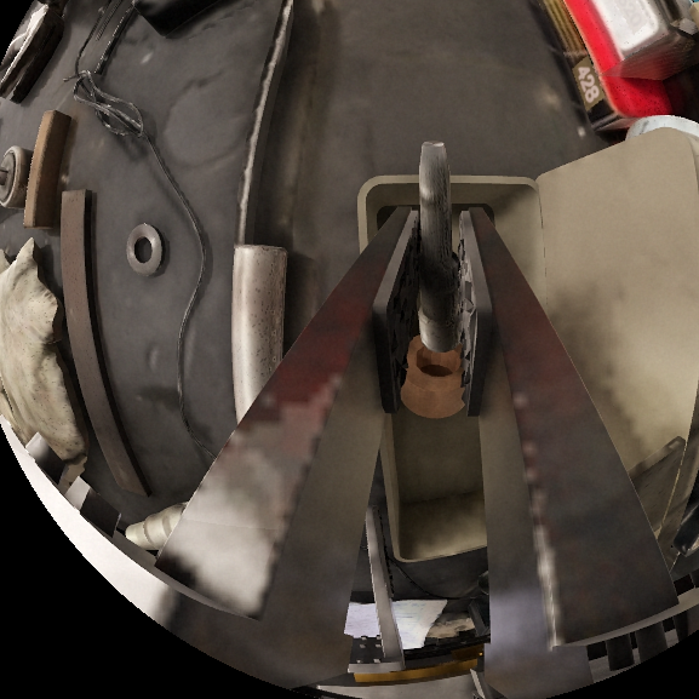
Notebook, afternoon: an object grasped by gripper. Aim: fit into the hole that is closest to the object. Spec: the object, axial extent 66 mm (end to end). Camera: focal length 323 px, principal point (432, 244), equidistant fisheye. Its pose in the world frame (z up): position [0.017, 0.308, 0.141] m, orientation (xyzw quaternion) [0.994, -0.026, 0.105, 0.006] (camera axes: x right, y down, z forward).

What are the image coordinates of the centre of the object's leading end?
(440, 337)

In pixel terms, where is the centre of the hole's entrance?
(437, 359)

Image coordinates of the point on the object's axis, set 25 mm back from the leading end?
(438, 285)

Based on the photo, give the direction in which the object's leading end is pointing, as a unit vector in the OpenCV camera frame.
[0.04, 0.80, 0.60]

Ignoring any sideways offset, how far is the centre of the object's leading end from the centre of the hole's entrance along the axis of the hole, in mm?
16 mm

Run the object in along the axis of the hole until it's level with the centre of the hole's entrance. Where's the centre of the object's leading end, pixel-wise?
(437, 366)

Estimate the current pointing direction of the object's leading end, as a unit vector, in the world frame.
[0.12, -0.81, -0.57]

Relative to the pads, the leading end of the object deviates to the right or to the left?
right

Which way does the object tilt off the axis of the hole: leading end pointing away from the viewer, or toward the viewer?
away

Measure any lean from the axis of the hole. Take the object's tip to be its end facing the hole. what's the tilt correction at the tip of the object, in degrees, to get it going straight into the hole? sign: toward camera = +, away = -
+6.8°

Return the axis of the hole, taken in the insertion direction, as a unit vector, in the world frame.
[0.00, -0.86, -0.50]

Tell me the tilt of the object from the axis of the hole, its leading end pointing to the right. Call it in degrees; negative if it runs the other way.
+5.1

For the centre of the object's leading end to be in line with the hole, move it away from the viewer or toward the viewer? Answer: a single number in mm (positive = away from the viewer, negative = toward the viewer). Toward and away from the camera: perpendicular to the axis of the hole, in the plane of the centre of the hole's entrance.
+3

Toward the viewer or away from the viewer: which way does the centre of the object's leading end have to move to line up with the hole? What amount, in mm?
3 mm away

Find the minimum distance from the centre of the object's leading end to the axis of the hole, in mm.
3
